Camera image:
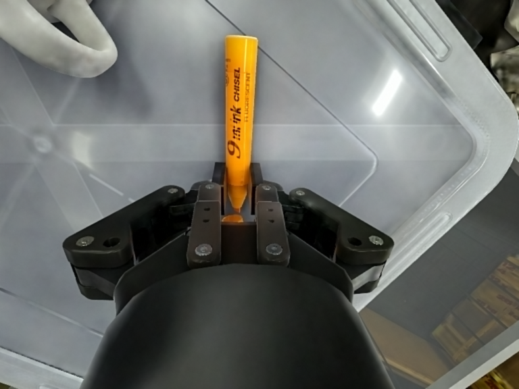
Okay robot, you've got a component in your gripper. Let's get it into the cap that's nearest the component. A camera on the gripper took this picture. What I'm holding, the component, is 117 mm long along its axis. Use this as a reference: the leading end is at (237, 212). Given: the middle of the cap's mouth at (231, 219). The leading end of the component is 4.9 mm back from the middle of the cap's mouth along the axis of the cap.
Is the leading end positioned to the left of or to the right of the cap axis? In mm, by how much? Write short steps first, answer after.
Leading end at (237, 212), cap at (231, 219)
Gap along the axis ≈ 4.9 mm
Pushed straight in, it lands at (238, 217)
Its miss has a component of 6.9 px right
Scale that way ≈ 1.29 px/mm
Offset = 6.9 / 1.29 = 5.3 mm
=> right, 5.3 mm
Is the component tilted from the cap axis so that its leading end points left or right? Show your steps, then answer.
Leading end at (237, 212)
50 mm back along its center line: (239, 149)
If it were straight, that would be at (225, 148)
The difference has a component of 13.5 px right
At about 1.44 px/mm, that's 13.5 / 1.44 = 9.4 mm
Its tail end leans asin(9.4 / 50) = 11° that way, so its leading end points left
=> left
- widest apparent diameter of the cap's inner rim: 18 px
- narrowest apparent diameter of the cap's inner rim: 8 px
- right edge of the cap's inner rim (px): (240, 217)
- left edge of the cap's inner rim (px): (223, 220)
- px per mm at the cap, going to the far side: 0.6
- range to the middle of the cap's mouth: 20.3 cm
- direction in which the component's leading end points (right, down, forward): [-0.06, 0.89, 0.44]
